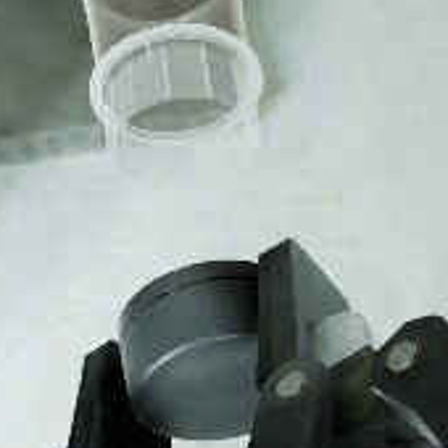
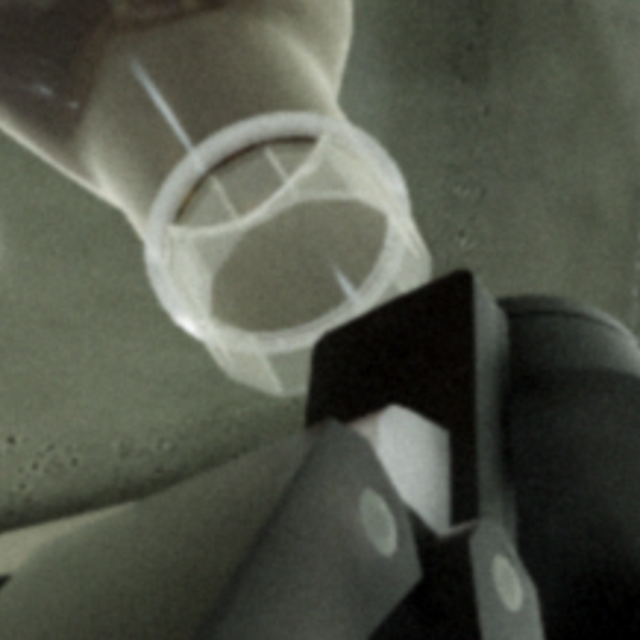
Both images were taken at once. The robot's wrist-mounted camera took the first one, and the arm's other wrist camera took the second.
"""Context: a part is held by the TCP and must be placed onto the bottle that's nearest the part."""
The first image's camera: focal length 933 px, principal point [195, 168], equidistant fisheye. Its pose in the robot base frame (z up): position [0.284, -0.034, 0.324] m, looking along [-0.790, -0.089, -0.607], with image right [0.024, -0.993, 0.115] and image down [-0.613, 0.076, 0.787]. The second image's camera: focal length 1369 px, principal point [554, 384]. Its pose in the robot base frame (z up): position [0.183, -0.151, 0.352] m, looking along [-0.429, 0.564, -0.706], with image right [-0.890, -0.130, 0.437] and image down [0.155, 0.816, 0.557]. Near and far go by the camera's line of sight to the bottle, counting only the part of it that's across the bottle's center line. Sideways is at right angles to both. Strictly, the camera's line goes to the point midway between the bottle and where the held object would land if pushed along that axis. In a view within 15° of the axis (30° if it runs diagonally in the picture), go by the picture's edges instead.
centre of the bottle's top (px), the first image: [184, 145]
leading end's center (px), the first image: [210, 319]
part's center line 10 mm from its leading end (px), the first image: [219, 360]
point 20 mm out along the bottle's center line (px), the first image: [195, 221]
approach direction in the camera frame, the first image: [-0.11, -0.79, 0.61]
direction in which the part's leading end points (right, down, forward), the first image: [-0.17, -0.71, 0.69]
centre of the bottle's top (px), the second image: [318, 297]
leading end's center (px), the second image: [502, 430]
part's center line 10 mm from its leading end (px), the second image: [528, 478]
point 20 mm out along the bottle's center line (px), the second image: [368, 377]
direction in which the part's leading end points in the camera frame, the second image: [-0.34, -0.53, 0.78]
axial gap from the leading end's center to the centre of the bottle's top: 36.6 mm
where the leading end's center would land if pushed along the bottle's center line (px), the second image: [394, 278]
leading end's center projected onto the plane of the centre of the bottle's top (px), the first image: [190, 176]

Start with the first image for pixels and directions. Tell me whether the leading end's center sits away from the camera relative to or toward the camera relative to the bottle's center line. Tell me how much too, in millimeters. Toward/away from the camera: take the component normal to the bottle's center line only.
away, 11.1 mm

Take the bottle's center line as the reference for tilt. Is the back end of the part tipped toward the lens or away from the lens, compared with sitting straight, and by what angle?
Toward the lens, 6°

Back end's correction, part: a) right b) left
b

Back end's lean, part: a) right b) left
a

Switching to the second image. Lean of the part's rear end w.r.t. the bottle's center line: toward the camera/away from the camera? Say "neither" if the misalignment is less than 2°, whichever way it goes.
toward

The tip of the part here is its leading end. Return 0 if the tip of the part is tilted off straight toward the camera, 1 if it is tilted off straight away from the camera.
1
